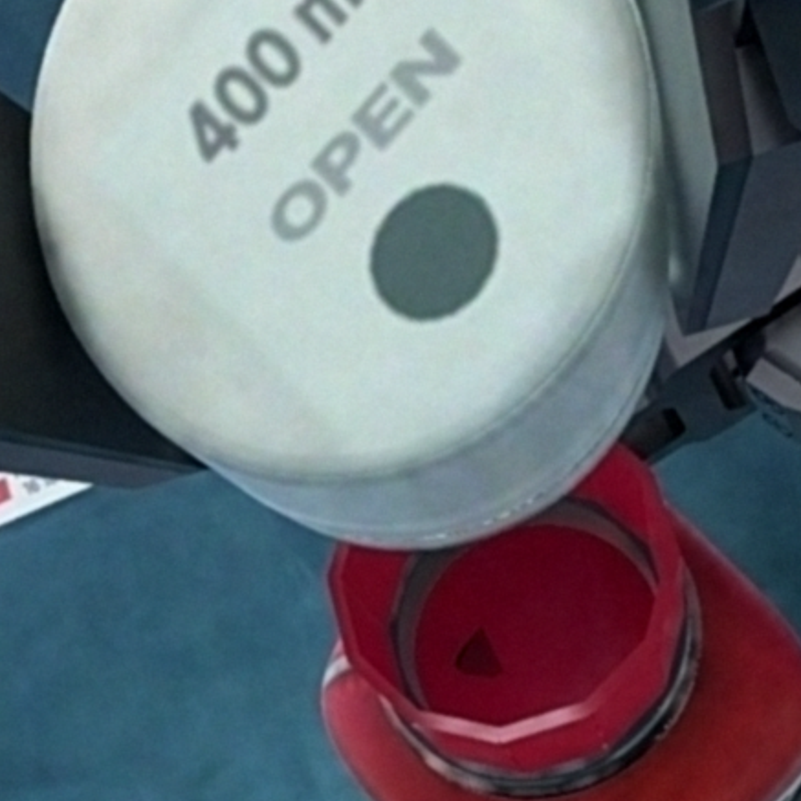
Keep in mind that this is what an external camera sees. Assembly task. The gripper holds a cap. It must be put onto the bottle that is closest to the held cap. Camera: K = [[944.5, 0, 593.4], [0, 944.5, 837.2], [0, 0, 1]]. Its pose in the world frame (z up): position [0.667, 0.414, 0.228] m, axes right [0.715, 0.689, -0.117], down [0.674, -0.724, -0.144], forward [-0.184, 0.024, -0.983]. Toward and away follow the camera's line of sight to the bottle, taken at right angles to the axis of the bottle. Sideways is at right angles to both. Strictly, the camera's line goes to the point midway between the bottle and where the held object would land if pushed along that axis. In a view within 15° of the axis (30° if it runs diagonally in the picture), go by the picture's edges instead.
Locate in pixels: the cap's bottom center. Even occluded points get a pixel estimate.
(413, 291)

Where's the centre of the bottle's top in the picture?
(499, 567)

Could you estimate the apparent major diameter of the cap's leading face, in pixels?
533

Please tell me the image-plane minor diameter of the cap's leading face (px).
492

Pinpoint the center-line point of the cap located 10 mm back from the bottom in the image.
(370, 217)

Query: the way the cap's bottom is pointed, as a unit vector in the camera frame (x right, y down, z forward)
[0.11, -0.06, 0.99]

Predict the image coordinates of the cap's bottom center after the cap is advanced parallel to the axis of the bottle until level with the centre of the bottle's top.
(474, 433)

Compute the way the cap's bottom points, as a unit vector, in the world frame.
[-0.15, 0.15, -0.98]

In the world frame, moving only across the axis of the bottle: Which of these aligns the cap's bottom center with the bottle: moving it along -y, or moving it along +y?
-y

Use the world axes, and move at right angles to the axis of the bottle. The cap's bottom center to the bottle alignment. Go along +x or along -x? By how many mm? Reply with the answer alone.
11.9 mm +x

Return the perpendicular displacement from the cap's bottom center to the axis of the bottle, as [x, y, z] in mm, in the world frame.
[11.9, -8.3, 0.0]

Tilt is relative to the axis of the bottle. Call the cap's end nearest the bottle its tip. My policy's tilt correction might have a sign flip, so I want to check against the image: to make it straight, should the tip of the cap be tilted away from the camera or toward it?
The tip should be tilted toward the camera.

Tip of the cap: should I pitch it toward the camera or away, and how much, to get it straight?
Toward, 11.0°

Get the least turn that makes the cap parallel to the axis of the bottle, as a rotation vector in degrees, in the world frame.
[-8, -8, 0]

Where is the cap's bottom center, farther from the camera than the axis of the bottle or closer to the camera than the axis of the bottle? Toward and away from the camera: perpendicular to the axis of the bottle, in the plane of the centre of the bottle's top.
Farther

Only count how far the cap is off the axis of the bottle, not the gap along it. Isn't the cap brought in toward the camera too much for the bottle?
No

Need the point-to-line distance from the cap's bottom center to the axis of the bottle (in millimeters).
14.6
